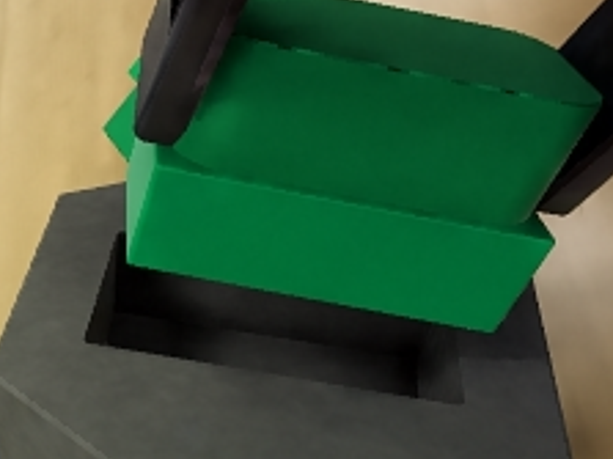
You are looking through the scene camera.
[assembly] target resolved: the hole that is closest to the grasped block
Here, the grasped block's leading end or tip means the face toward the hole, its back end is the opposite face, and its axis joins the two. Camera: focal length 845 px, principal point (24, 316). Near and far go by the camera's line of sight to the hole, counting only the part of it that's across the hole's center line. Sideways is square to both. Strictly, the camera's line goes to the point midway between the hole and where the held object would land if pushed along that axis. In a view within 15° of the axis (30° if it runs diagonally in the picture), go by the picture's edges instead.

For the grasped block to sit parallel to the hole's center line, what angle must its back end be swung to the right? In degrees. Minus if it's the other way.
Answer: -10
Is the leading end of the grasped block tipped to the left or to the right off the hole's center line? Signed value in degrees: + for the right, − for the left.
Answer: -10
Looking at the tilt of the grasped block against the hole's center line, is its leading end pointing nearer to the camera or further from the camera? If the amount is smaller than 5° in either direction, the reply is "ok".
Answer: nearer
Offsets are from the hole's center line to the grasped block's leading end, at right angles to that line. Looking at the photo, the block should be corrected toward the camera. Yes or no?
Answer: Yes
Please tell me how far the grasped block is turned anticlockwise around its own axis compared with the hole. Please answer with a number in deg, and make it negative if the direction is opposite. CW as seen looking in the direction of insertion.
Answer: 10
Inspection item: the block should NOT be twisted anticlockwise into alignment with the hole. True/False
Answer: True
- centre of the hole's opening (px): (271, 308)
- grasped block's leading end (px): (297, 246)
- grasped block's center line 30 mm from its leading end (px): (367, 92)
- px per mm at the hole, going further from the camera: 3.6
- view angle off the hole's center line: 48°
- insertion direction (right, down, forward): [0.04, 0.72, 0.70]
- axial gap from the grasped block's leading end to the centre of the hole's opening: 13.5 mm
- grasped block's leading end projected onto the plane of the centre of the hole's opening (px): (284, 300)
